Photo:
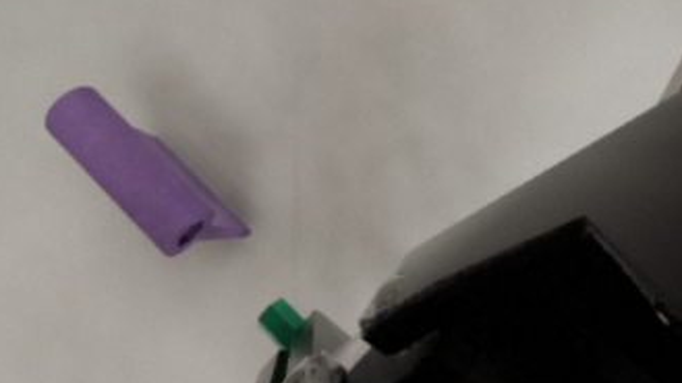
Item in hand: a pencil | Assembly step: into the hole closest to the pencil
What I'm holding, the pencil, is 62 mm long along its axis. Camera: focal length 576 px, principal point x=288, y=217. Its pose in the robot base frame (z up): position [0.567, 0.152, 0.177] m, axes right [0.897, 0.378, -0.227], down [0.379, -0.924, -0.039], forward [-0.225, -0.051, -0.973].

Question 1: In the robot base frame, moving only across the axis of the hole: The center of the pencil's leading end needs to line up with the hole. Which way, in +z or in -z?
-z
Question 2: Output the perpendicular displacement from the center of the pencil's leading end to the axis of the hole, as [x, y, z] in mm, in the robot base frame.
[-1.0, -2.5, -7.6]
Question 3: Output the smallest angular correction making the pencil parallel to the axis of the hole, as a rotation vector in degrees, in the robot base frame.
[2, 6, -2]
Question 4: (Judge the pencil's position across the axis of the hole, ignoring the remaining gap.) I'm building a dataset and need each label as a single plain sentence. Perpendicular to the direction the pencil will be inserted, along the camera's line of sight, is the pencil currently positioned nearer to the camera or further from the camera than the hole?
It is positioned nearer to the camera.
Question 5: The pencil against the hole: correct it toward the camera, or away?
away
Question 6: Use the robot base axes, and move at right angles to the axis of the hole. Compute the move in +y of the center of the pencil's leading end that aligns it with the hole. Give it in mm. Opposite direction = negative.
-2
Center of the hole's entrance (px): x=191, y=233
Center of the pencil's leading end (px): x=268, y=310
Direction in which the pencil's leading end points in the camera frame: [-0.69, -0.65, 0.31]
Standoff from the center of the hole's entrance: 27 mm
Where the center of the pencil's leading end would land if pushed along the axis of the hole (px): x=185, y=224
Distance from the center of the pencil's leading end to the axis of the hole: 8 mm
